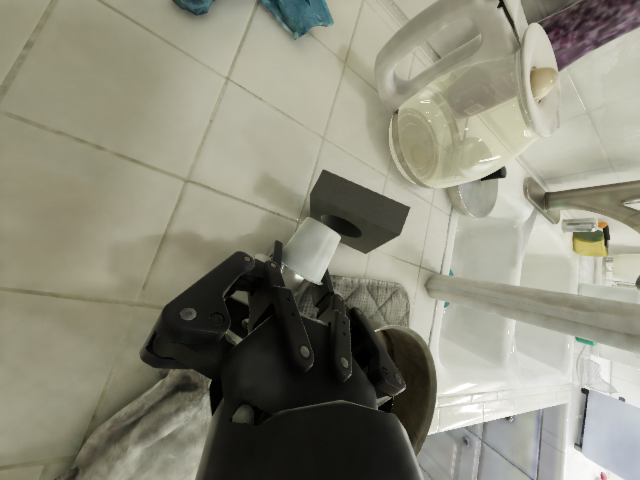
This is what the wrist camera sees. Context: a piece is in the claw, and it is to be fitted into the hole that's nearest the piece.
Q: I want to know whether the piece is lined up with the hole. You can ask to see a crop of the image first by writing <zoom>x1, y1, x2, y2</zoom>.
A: <zoom>250, 160, 380, 290</zoom>
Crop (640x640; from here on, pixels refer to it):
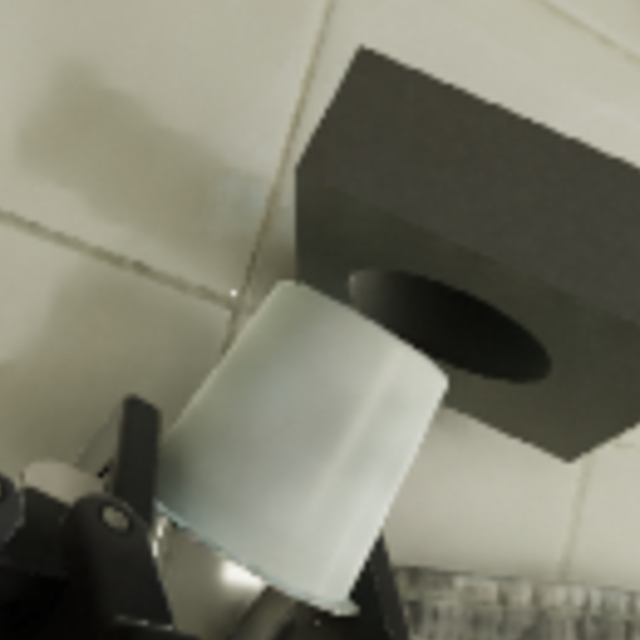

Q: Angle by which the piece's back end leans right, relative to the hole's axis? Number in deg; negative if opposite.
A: -6

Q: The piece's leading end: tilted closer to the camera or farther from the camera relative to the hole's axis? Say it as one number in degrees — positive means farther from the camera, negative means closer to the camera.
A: -11

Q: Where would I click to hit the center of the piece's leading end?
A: [365, 329]

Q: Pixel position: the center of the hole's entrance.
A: [447, 329]

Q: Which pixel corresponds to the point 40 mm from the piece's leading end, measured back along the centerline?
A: [252, 517]

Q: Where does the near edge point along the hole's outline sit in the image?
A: [469, 293]

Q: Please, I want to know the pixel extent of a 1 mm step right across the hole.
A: 5.4

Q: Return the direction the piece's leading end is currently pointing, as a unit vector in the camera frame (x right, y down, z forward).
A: [0.51, -0.86, 0.04]

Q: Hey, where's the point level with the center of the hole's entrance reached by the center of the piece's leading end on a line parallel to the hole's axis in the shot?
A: [381, 296]

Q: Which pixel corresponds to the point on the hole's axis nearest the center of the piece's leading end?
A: [431, 362]

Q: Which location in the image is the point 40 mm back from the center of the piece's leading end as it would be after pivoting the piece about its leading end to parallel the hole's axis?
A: [269, 528]
